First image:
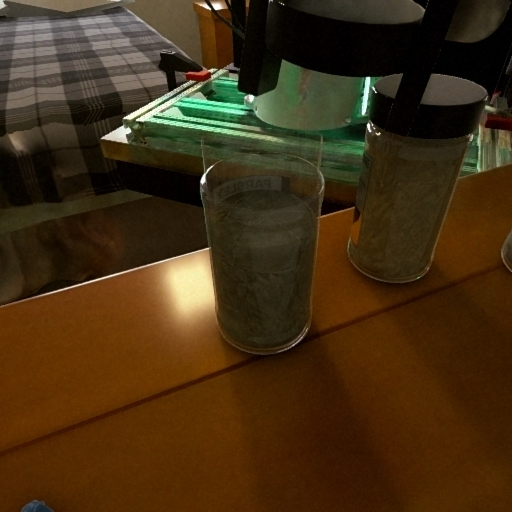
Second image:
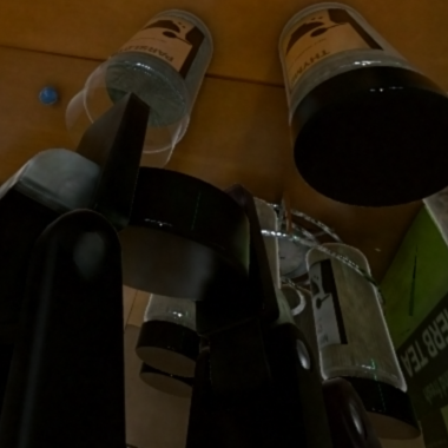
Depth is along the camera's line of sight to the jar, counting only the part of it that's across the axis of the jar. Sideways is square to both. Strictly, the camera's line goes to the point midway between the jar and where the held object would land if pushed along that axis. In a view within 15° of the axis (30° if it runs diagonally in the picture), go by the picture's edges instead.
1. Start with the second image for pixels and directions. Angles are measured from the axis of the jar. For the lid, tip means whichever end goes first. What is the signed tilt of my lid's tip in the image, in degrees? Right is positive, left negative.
-5°
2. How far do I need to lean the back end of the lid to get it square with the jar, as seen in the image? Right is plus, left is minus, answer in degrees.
-5°
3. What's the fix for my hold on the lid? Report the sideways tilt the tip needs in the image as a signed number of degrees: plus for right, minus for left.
5°
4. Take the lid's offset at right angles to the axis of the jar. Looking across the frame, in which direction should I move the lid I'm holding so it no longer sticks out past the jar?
To the left.
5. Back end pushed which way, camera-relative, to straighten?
Toward the camera.
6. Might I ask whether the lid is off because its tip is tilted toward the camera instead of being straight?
Yes
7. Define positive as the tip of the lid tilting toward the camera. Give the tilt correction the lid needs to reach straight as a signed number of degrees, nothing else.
-6
